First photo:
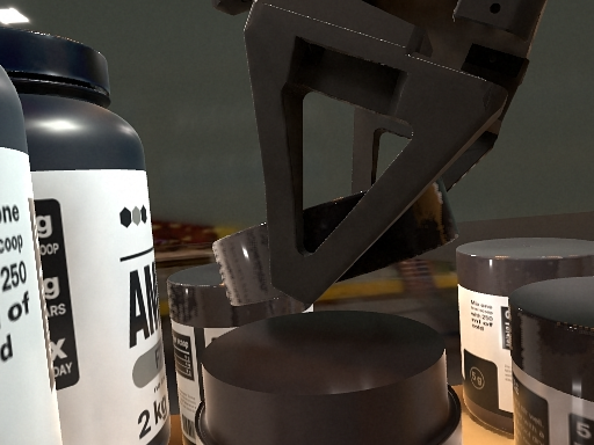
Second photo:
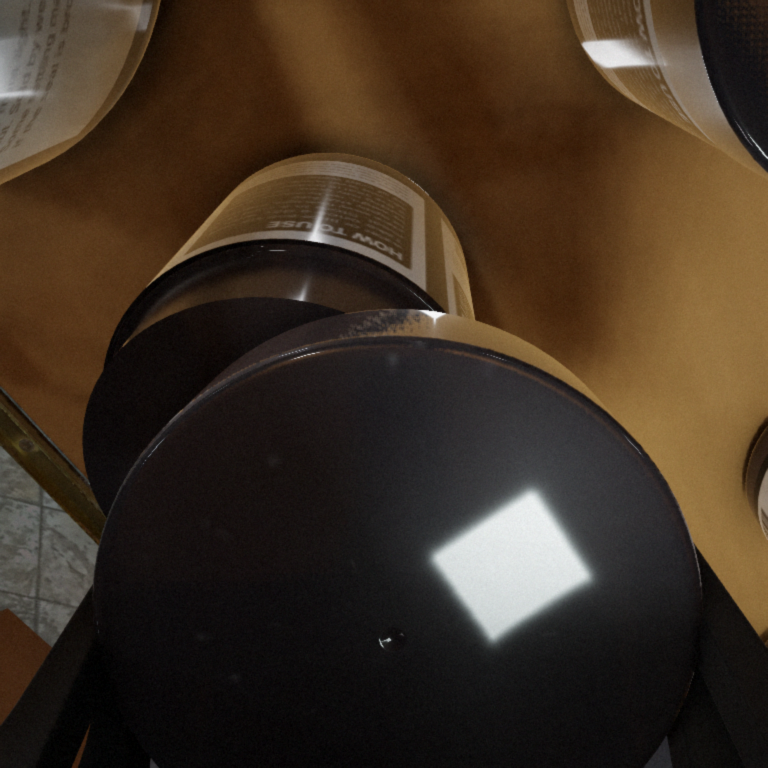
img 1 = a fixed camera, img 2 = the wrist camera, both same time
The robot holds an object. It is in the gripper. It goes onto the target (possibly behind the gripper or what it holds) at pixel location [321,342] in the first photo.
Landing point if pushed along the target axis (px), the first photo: [346, 321]
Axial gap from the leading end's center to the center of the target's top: 21.8 mm
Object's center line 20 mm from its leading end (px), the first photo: [327, 219]

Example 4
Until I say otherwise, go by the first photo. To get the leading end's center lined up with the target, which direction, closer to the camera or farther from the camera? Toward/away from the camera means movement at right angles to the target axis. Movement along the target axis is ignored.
Closer

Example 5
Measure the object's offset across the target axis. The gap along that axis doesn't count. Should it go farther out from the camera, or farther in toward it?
Farther in toward the camera, 23.3 mm.

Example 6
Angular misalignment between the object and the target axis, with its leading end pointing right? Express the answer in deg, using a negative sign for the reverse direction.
+13

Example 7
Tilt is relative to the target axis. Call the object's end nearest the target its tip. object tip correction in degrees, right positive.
-13

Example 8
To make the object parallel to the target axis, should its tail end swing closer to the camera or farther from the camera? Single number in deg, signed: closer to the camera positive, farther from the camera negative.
+6

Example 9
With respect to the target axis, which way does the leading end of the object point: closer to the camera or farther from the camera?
Closer
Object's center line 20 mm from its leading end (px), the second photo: [393, 621]
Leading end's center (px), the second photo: [395, 557]
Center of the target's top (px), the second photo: [279, 479]
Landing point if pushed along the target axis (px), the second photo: [399, 484]

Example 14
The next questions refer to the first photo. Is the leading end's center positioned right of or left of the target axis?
Right

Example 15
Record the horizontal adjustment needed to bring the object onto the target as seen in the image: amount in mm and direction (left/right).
9.6 mm left
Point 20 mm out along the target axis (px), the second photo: [261, 545]
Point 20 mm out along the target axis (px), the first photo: [317, 286]
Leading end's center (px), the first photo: [342, 268]

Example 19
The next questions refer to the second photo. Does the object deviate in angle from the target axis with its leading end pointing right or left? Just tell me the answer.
Right

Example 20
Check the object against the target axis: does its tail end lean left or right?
Left
